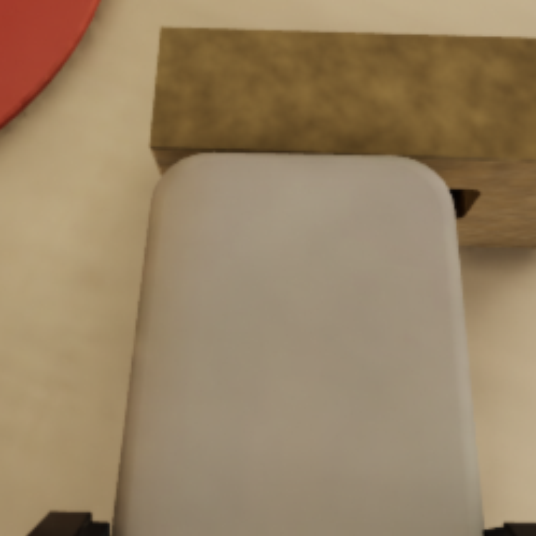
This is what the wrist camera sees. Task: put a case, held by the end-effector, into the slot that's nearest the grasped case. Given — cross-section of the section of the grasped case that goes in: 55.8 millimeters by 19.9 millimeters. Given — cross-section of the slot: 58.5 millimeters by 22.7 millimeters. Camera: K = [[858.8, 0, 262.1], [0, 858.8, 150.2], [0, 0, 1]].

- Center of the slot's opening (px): (342, 200)
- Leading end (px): (301, 175)
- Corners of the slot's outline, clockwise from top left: (210, 180), (483, 189), (462, 219), (217, 210)
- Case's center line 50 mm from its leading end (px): (298, 434)
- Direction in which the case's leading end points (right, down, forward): [0.04, -0.85, 0.53]
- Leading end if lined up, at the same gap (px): (342, 215)
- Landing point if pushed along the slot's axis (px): (302, 159)
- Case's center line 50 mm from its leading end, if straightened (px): (294, 442)

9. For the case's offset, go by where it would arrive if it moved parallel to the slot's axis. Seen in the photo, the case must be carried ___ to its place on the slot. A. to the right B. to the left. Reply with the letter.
A

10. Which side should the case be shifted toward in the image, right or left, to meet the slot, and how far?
Right, 9 mm

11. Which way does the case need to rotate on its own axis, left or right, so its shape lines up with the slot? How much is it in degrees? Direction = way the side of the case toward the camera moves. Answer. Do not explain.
Right, 1°

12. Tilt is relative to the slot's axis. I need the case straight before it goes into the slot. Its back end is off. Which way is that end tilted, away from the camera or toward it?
Toward the camera.

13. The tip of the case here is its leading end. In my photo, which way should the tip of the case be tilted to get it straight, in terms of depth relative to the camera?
Toward the camera

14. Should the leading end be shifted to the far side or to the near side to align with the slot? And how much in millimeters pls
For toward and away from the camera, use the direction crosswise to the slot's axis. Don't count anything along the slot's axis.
Far side, 27 mm

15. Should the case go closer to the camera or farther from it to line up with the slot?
Farther

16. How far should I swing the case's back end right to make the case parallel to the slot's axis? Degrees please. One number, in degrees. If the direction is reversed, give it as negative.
-1
